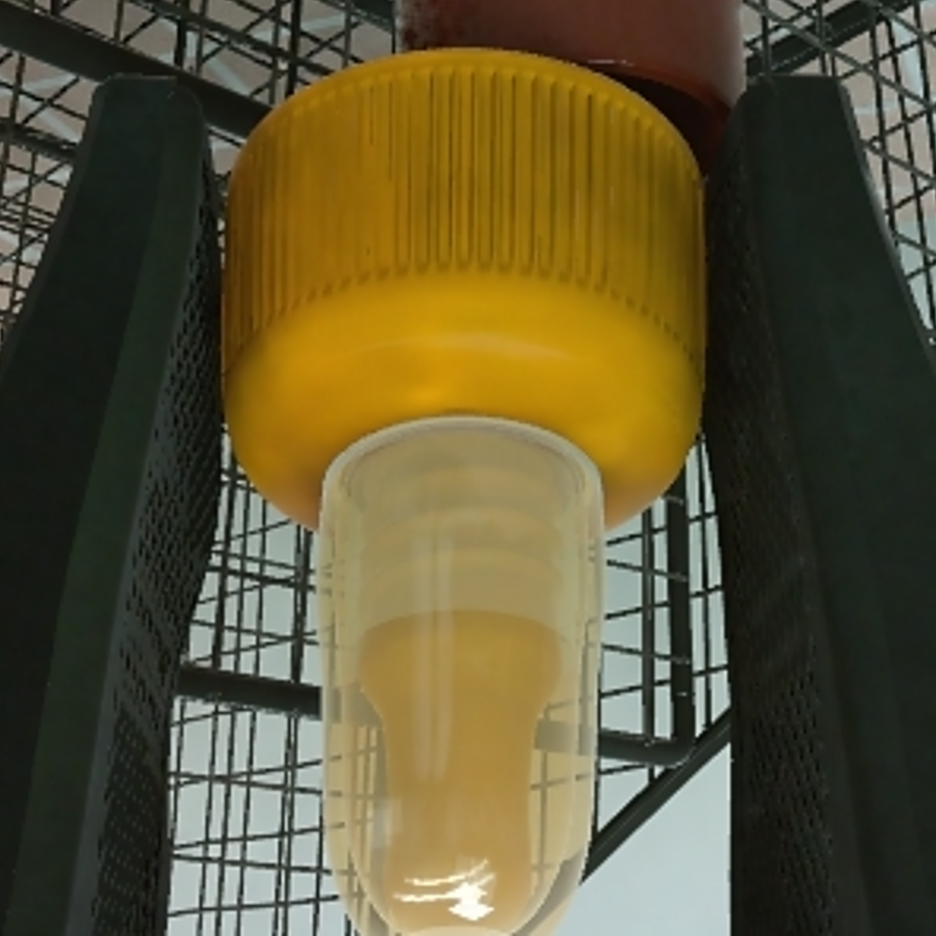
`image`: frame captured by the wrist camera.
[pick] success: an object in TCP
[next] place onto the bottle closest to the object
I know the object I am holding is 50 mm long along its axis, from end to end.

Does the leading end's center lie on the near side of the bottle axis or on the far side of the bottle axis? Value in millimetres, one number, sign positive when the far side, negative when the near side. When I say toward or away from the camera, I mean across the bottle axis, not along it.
+0.4
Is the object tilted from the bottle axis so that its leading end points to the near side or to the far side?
far side
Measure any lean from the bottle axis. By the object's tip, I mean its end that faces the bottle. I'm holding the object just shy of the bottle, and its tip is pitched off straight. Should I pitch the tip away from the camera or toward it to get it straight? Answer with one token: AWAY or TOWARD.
TOWARD
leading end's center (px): [466, 206]
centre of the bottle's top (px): [571, 148]
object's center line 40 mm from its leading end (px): [466, 783]
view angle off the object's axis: 52°
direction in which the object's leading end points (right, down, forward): [-0.02, -0.77, 0.63]
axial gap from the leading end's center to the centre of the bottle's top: 4.3 mm
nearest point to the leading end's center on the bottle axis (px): [572, 203]
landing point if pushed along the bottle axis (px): [466, 151]
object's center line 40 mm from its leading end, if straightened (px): [460, 822]
